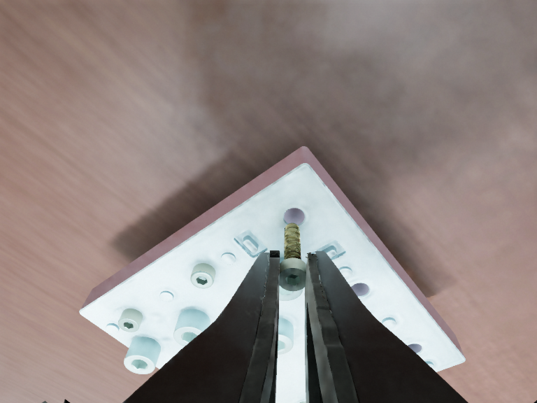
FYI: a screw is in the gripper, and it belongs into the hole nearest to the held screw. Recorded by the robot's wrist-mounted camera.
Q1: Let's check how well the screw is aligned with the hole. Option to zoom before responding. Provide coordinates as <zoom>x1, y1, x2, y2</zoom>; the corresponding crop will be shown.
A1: <zoom>230, 170, 350, 290</zoom>
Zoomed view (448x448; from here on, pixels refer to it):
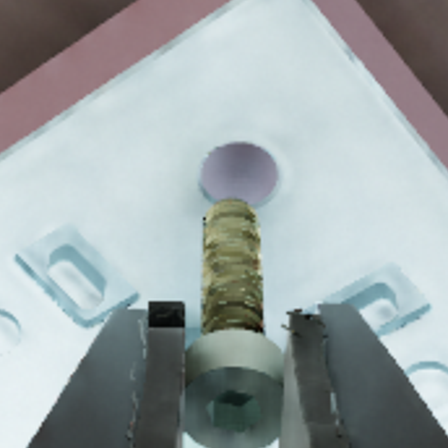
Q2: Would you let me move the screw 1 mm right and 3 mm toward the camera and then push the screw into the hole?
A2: No. Swing the screw's back end 2.5 degrees away from the camera, pivoting on its leading end. Then make that move, and guide it straight in.
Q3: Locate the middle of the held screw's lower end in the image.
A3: (230, 214)
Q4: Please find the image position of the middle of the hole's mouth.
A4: (239, 176)
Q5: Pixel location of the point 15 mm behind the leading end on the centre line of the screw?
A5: (232, 326)
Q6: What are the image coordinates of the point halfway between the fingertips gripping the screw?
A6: (233, 374)
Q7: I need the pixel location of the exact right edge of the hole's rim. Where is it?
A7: (278, 176)
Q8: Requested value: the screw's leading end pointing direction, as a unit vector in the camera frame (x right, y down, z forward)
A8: [0.04, -0.51, 0.86]
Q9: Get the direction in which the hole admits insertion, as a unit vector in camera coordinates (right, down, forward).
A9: [0.05, -0.54, 0.84]
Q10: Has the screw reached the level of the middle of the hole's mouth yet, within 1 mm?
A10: Yes
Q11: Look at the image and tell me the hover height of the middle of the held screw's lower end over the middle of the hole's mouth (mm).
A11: 1 mm
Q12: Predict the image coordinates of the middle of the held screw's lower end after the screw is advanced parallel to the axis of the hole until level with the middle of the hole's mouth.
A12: (230, 209)
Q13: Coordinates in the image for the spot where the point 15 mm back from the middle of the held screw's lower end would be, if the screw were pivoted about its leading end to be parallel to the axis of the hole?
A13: (230, 332)
